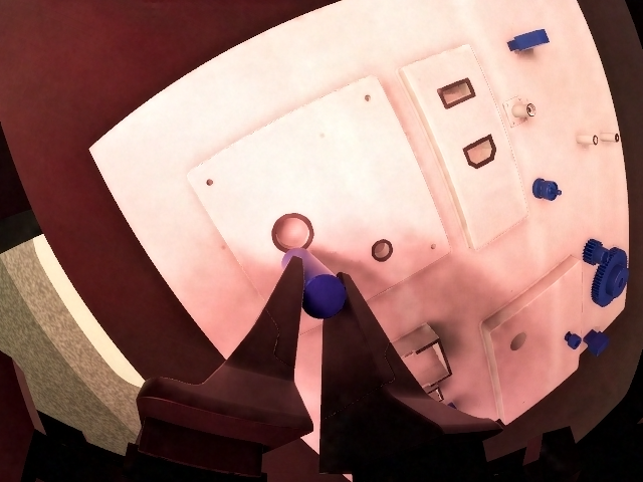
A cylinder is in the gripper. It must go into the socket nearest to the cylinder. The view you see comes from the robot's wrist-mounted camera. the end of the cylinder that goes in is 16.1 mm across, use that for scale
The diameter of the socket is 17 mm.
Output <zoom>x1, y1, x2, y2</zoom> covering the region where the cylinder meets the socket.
<zoom>180, 180, 350, 350</zoom>
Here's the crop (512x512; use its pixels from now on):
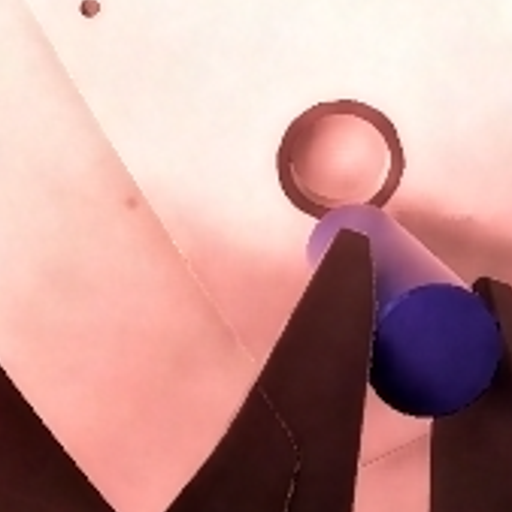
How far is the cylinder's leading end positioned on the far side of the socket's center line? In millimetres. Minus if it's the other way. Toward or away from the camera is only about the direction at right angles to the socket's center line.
11
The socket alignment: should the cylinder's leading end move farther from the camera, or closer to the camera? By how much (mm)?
11 mm closer
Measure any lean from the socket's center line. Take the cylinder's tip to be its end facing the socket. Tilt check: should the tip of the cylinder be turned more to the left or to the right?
right
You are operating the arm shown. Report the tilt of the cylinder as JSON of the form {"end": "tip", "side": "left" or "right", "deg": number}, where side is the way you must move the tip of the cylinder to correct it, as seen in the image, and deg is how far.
{"end": "tip", "side": "right", "deg": 8}
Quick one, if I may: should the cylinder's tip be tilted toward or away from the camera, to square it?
Toward
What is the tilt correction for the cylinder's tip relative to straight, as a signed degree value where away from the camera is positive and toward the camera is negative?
-6°
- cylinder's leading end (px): x=355, y=251
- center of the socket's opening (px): x=340, y=163
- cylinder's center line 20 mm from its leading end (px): x=380, y=283
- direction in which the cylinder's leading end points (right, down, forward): [-0.25, -0.15, 0.96]
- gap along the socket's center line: 13 mm
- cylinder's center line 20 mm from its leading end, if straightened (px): x=362, y=300
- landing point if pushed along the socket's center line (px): x=351, y=225
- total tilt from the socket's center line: 10°
